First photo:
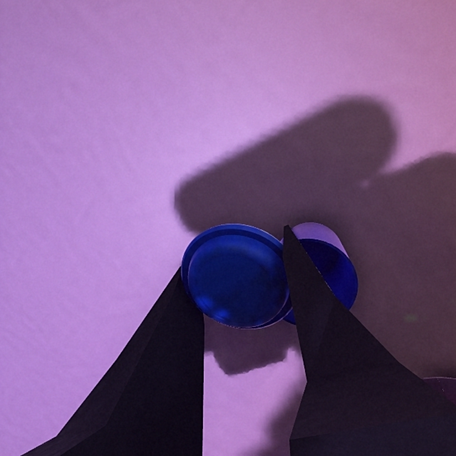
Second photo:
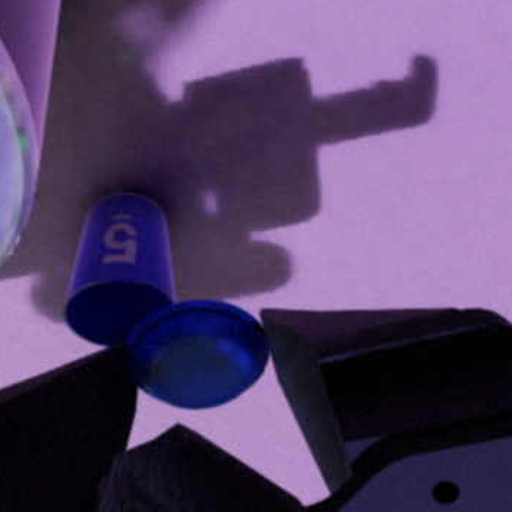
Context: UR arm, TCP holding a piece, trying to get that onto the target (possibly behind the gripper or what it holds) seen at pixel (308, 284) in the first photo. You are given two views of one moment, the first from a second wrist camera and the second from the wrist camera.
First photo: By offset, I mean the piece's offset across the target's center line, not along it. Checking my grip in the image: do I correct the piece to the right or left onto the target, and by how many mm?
Right, 21 mm
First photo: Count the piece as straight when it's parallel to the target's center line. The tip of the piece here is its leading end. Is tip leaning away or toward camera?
toward
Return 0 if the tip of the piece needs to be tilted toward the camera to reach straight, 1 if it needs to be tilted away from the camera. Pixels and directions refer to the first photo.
1
